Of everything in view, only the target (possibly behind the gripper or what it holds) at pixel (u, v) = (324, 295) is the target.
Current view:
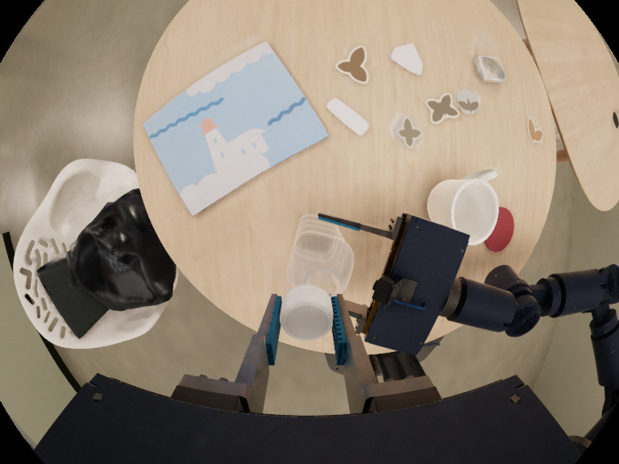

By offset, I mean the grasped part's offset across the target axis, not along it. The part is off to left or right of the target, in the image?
Left

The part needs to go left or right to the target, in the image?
Right

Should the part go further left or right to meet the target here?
right

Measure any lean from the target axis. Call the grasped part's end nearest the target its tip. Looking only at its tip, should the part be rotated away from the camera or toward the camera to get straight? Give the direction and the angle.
Away from the camera, 4°

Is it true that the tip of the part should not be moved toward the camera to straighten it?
Yes

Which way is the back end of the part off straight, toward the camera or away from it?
Away from the camera, by 4°.

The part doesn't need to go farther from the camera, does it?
Yes, it does.

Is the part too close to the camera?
Yes.

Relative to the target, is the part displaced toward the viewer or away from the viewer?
Toward the viewer
